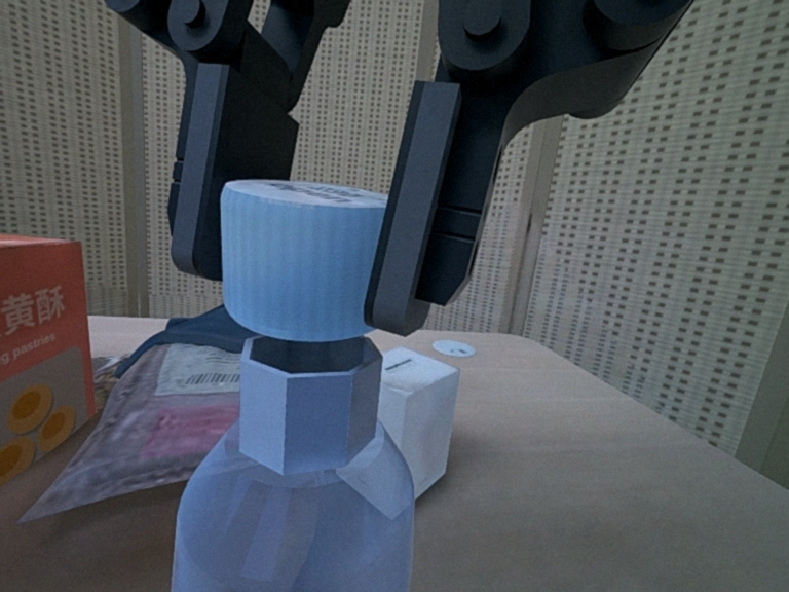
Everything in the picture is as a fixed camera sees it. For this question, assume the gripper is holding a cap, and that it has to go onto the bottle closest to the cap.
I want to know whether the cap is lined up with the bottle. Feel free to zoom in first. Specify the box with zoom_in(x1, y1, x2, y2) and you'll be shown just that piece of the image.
zoom_in(140, 130, 450, 440)
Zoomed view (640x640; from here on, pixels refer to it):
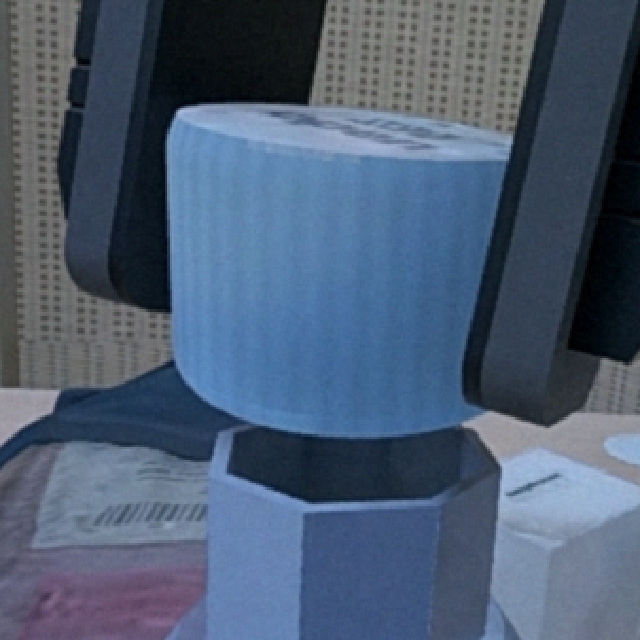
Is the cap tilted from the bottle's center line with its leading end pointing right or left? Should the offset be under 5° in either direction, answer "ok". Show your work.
Leading end at (360, 354)
20 mm back along its center line: (368, 153)
If it were straight, that would be at (372, 151)
The difference has a component of 3.5 px left
At about 11.04 px/mm, that's 3.5 / 11.04 = 0.3 mm
Its upper end leans asin(0.3 / 20) = 1° that way, so its leading end points right
Final answer: ok
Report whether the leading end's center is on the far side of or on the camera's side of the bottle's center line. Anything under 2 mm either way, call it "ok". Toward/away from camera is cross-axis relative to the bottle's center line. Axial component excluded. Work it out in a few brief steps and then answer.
Leading end at (360, 354), bottle at (358, 449)
Gap along the axis ≈ 8.9 mm
Pushed straight on, it lands at (356, 437)
Its miss has a component of 12.6 px away from the camera
Scale that way ≈ 3.52 px/mm
Offset = 12.6 / 3.52 = 3.6 mm
Final answer: far side
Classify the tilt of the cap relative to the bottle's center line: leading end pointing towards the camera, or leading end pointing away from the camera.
away
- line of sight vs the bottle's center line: 69°
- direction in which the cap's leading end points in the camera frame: [-0.12, 0.92, 0.38]
